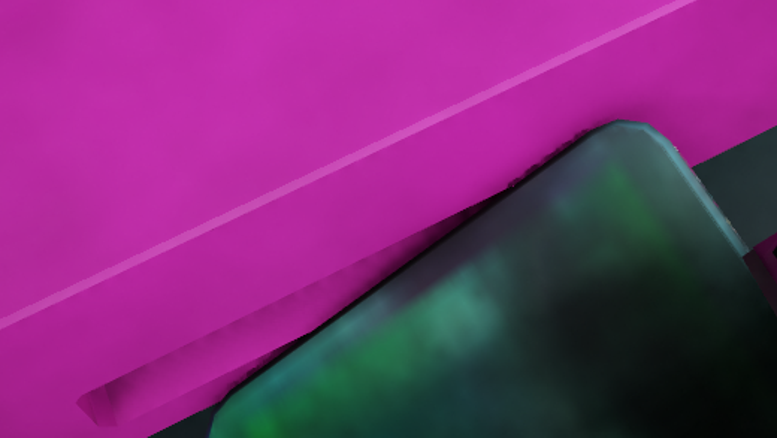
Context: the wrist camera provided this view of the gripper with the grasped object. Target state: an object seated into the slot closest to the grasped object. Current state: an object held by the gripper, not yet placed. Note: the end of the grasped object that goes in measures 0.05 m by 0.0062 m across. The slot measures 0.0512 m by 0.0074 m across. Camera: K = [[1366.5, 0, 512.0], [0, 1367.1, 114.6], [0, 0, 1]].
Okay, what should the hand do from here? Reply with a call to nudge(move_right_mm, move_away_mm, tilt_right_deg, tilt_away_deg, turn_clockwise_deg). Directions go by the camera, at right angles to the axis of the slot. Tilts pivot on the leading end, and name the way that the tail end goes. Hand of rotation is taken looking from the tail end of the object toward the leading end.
nudge(-5.2, -1.2, -3, -9, 19)
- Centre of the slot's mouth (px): (360,283)
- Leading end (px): (418,267)
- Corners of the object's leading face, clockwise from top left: (198,410), (620,105), (638,124), (233,415)
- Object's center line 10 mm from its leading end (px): (472,361)
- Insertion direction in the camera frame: [-0.44, -0.71, 0.55]
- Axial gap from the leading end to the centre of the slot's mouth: 0.5 mm
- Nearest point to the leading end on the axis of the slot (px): (362,288)
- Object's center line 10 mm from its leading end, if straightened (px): (465,357)
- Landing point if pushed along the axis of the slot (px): (416,263)
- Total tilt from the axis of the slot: 9°
